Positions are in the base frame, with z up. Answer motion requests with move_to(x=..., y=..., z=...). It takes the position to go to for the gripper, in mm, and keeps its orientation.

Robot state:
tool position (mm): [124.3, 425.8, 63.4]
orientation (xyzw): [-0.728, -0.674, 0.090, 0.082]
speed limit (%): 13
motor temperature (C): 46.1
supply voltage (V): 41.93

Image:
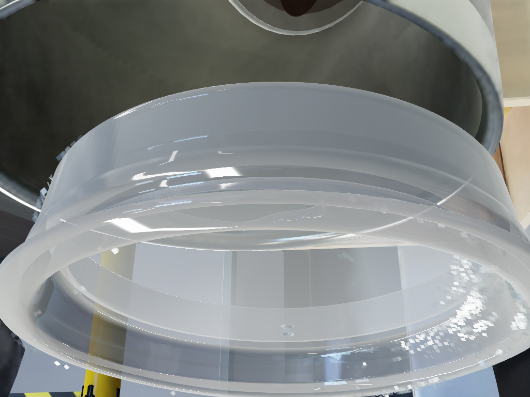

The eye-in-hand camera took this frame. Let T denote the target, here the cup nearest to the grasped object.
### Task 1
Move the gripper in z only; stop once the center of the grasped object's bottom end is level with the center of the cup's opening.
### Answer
move_to(x=124.3, y=425.8, z=57.1)

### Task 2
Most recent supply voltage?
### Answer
41.93 V
